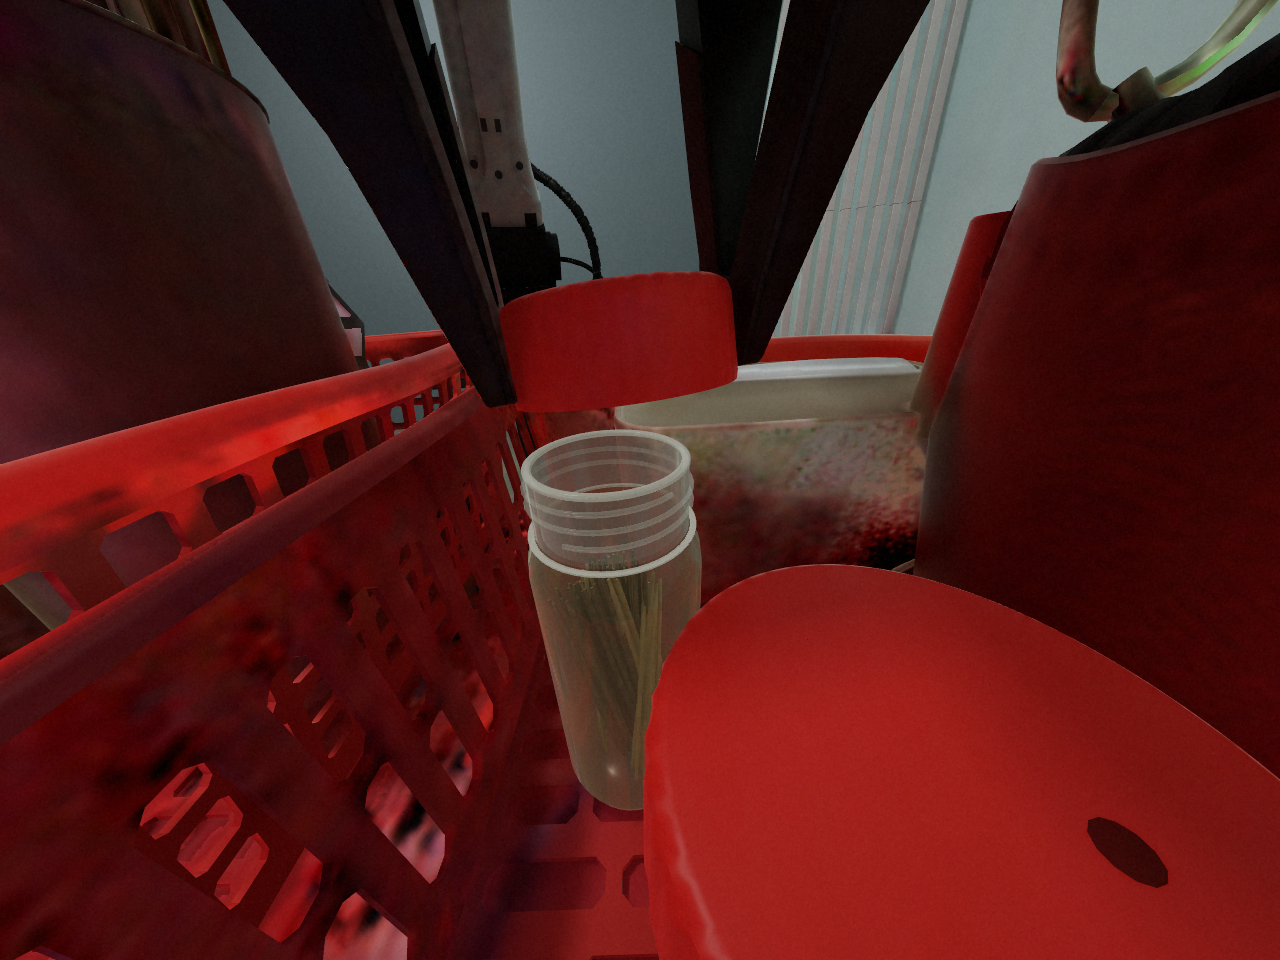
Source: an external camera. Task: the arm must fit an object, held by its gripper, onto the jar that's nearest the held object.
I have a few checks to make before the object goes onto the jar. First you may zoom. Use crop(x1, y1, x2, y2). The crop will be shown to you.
crop(380, 170, 800, 590)
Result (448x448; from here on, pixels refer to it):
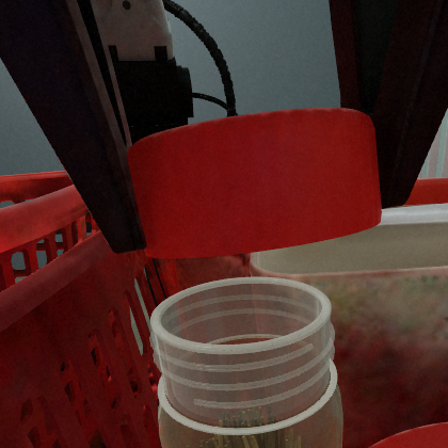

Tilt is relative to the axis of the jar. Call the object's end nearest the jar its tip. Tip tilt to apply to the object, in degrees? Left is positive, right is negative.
+4°

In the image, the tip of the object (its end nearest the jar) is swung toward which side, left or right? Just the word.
right

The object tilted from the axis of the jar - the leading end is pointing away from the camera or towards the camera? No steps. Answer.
towards

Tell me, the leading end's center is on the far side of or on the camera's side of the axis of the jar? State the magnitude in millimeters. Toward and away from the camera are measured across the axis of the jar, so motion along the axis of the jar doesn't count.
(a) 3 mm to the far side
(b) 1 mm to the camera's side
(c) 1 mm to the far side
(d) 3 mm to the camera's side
a

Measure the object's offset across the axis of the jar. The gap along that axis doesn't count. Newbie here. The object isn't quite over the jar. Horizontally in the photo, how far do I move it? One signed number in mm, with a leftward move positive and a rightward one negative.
+5 mm

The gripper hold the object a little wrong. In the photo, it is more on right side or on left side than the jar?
Right side

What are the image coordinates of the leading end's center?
(262, 234)

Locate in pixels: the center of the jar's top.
(241, 304)

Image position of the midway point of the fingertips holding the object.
(263, 220)

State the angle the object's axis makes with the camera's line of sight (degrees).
84

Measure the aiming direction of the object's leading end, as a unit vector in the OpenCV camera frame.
[0.13, 0.93, 0.34]

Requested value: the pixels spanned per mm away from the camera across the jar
2.0

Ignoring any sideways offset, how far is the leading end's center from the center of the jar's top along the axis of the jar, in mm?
13 mm

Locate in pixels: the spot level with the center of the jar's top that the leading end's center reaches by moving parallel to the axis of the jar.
(266, 297)

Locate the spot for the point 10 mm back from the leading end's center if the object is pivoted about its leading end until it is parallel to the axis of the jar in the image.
(259, 176)

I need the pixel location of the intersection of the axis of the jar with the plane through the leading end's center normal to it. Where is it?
(235, 239)
